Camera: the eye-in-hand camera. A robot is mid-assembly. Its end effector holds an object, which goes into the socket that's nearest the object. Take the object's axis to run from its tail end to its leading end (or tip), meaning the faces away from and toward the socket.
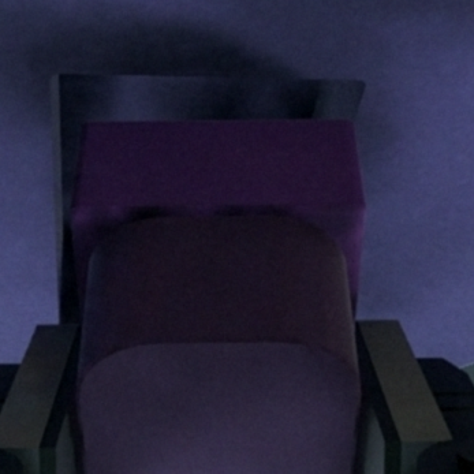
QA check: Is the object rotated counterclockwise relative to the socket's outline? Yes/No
Yes

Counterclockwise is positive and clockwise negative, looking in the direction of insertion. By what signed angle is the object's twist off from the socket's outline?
+5°

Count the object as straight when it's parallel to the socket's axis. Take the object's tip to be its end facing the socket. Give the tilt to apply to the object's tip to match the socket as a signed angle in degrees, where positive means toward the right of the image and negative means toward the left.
-2°

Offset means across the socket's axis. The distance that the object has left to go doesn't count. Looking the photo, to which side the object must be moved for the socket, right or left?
Left

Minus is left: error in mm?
3.4 mm

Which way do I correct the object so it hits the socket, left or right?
left

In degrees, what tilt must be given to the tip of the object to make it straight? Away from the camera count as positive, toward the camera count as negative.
-17°

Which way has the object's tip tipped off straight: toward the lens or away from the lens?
Away from the lens, by 17°.

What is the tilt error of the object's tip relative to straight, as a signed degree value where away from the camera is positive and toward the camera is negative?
+17°
